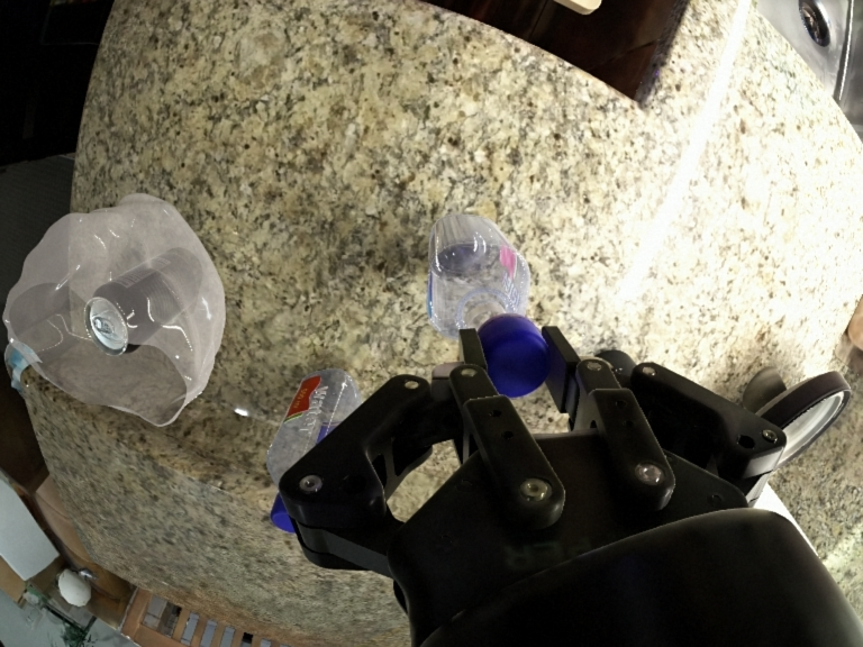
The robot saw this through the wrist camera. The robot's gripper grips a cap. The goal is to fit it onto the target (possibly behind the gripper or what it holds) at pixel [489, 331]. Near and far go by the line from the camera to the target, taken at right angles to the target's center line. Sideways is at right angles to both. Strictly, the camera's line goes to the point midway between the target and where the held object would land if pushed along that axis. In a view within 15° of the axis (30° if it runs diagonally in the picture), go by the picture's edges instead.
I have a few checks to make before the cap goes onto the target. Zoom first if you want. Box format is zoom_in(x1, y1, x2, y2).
zoom_in(410, 260, 570, 420)
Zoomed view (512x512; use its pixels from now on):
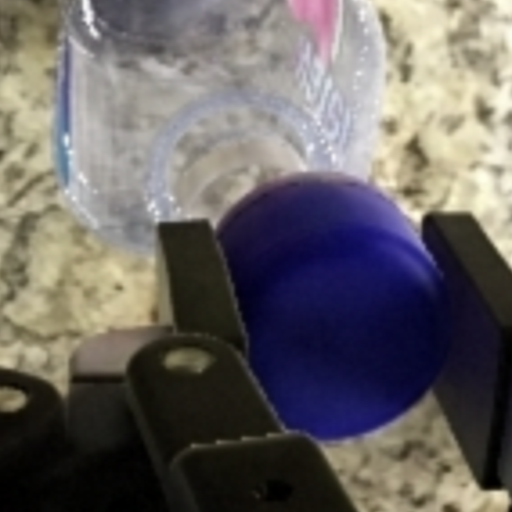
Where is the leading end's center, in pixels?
(310, 275)
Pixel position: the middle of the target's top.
(255, 229)
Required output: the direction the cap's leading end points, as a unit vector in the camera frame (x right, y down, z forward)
[0.00, -0.35, 0.94]
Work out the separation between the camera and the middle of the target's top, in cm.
19.6 cm
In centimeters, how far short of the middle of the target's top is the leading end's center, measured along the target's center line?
2.35 cm
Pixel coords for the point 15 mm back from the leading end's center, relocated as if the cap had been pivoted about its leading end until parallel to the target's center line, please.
(330, 330)
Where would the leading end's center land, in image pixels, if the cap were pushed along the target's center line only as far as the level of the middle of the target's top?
(283, 203)
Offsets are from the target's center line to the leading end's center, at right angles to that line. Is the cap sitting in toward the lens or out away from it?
in
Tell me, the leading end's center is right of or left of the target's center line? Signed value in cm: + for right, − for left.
0.54
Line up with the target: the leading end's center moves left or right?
Left
